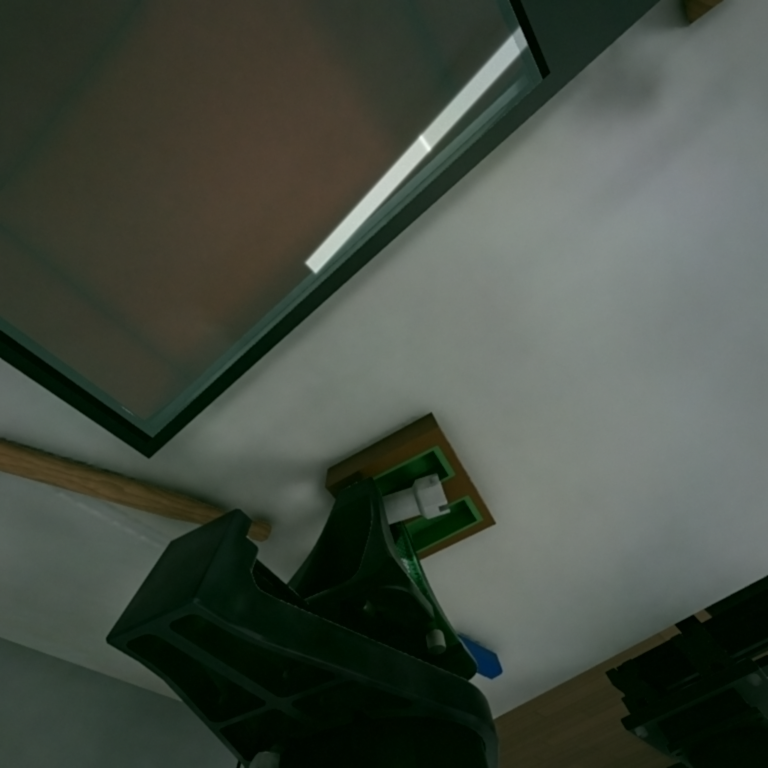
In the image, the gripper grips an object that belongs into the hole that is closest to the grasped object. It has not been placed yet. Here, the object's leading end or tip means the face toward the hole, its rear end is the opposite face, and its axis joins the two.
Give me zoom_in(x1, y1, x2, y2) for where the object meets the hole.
zoom_in(320, 410, 490, 580)
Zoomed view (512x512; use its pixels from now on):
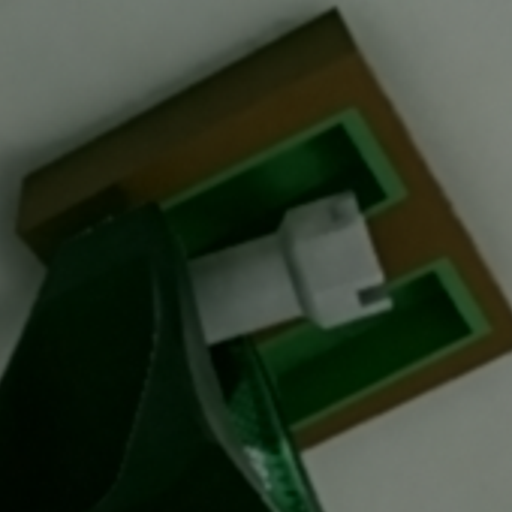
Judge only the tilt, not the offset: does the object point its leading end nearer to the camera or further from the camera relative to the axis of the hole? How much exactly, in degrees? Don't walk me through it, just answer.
Nearer, 1°
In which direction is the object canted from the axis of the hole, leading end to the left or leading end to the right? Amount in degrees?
0°
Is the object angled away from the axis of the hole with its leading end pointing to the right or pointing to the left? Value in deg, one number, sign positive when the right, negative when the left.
0
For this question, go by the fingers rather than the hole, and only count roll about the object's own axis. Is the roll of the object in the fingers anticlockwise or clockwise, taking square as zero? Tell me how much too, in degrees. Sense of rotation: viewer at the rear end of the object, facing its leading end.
Clockwise, 10°
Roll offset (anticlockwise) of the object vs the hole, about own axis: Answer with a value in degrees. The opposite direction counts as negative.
-12
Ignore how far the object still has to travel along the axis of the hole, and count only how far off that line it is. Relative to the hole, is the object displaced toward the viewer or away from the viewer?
Away from the viewer
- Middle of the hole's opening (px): (259, 215)
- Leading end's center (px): (242, 240)
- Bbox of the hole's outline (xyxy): [126, 117, 390, 305]
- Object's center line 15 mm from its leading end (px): (254, 302)
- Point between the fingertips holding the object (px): (145, 290)
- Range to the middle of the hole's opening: 18.0 cm
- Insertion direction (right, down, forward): [-0.08, -0.37, 0.92]
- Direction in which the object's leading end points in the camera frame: [-0.09, -0.39, 0.92]
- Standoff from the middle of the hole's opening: 3.4 mm
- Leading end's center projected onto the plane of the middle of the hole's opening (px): (239, 228)
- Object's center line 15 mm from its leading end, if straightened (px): (253, 301)
